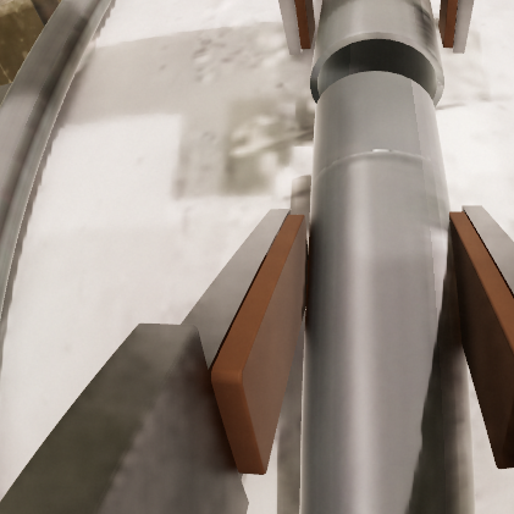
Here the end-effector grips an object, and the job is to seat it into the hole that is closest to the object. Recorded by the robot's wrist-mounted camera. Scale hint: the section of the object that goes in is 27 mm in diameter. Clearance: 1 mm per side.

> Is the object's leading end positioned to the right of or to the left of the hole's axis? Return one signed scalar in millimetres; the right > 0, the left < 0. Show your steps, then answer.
Leading end at (375, 116), hole at (377, 85)
Gap along the axis ≈ 12.4 mm
Pushed straight in, it lands at (375, 80)
Its miss has a component of 1.9 px to the left
Scale that way ≈ 4.11 px/mm
Offset = 1.9 / 4.11 = 0.5 mm
=> -0.5

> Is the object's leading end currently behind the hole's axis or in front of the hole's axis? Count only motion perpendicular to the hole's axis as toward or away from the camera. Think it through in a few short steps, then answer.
Leading end at (375, 116), hole at (377, 85)
Gap along the axis ≈ 12.4 mm
Pushed straight in, it lands at (375, 80)
Its miss has a component of 5.2 px toward the viewer
Scale that way ≈ 3.03 px/mm
Offset = 5.2 / 3.03 = 1.7 mm
=> In front

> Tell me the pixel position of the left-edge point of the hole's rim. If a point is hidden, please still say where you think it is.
(316, 86)

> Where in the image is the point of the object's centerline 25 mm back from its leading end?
(376, 209)
